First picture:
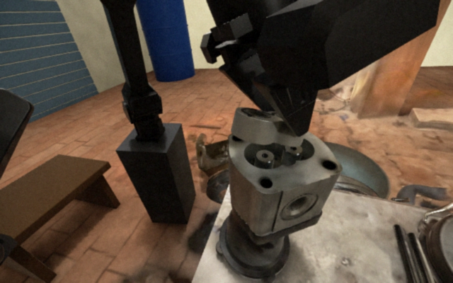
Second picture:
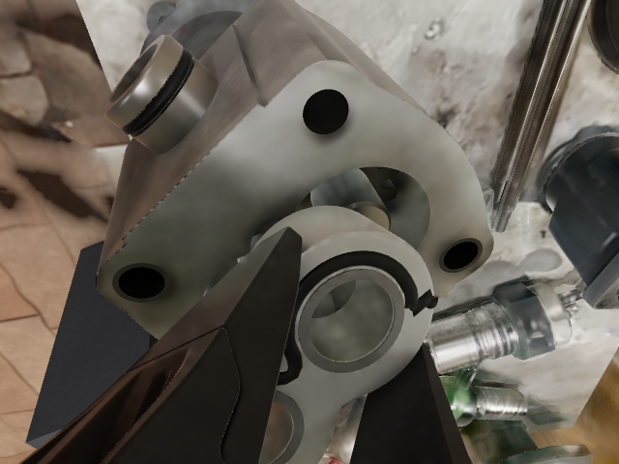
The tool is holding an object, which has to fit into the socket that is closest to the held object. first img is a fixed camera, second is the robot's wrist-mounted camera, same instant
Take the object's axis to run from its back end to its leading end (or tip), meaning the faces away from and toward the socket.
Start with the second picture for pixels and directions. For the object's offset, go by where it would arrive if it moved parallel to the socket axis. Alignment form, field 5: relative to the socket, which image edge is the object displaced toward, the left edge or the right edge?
Left edge
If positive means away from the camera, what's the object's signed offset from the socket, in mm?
+2 mm
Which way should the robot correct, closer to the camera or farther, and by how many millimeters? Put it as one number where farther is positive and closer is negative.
-2 mm
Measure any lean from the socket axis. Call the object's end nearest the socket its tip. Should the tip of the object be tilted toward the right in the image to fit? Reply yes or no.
yes
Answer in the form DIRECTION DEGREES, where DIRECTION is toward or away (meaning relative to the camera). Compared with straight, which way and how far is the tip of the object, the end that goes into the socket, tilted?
away 19
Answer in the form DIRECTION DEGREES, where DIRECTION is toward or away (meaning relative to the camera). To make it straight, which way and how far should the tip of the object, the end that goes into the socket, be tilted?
toward 19
